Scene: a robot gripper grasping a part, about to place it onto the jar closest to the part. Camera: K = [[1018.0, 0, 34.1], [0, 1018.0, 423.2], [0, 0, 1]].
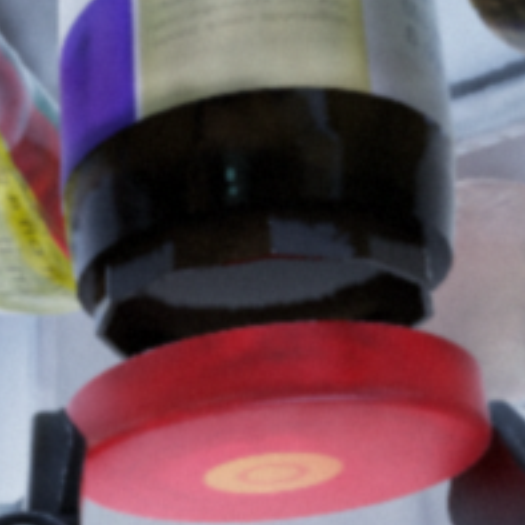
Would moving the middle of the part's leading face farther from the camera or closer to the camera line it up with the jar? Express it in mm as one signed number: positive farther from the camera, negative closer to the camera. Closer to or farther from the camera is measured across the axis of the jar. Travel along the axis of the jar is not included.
11.1

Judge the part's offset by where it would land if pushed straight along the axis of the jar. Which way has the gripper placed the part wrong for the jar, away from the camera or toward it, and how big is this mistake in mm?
Toward the camera, 11.1 mm.

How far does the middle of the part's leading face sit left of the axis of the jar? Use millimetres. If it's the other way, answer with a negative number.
0.2

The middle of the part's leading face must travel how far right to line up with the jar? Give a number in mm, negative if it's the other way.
0.2

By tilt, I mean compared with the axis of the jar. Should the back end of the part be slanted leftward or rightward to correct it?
It should be slanted leftward.

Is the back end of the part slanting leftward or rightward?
It slants rightward.

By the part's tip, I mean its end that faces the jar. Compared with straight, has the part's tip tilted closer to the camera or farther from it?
Farther from the camera.

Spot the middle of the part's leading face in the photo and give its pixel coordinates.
[264, 407]

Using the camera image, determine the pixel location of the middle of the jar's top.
[260, 325]

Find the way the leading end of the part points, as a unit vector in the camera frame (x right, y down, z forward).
[-0.03, -0.94, 0.34]

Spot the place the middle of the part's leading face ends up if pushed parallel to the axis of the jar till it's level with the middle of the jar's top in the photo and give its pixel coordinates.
[257, 301]
